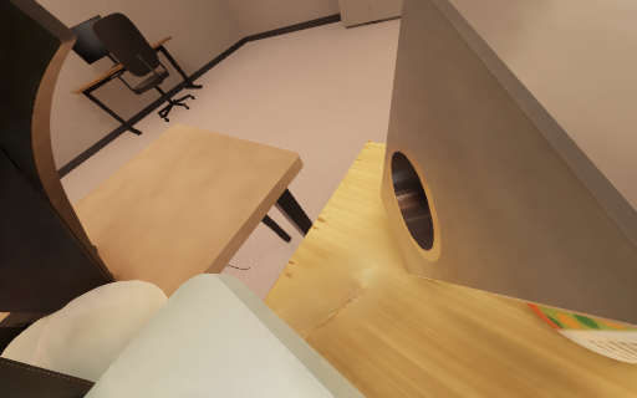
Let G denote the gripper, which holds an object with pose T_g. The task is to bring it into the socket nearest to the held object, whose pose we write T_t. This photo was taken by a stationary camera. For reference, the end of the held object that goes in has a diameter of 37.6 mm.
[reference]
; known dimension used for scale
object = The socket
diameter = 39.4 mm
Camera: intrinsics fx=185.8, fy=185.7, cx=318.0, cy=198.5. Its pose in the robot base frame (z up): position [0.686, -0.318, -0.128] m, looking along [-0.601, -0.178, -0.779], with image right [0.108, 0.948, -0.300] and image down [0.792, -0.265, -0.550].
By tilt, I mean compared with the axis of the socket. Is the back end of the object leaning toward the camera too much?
Yes
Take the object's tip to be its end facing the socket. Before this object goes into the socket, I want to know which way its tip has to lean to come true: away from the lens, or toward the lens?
Toward the lens
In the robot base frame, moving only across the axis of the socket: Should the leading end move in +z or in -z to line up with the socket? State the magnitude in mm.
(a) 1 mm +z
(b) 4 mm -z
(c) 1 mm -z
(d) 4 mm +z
b
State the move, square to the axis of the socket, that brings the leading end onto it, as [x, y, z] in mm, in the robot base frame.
[-19.2, 0.0, -3.8]
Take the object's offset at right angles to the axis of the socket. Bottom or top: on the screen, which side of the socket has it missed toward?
bottom
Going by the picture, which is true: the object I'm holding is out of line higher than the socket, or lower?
lower
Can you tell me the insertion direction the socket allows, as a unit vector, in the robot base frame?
[0.00, 1.00, 0.00]
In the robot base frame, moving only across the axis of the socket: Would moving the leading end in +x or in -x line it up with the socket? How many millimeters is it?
-x, 19 mm
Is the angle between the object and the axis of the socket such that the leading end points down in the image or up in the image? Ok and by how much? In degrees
up, 24.0 degrees
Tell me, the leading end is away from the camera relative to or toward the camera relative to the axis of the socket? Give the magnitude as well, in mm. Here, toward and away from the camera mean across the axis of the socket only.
toward, 11 mm
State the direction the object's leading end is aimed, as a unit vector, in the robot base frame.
[-0.40, 0.91, 0.11]
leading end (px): (146, 302)
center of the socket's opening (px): (408, 200)
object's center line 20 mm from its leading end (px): (109, 331)
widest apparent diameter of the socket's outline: 104 px
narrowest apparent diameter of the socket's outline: 29 px
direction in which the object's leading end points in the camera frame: [0.79, -0.62, -0.01]
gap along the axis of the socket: 115 mm
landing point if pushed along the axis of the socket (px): (433, 242)
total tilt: 24.3 degrees
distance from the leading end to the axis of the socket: 20 mm
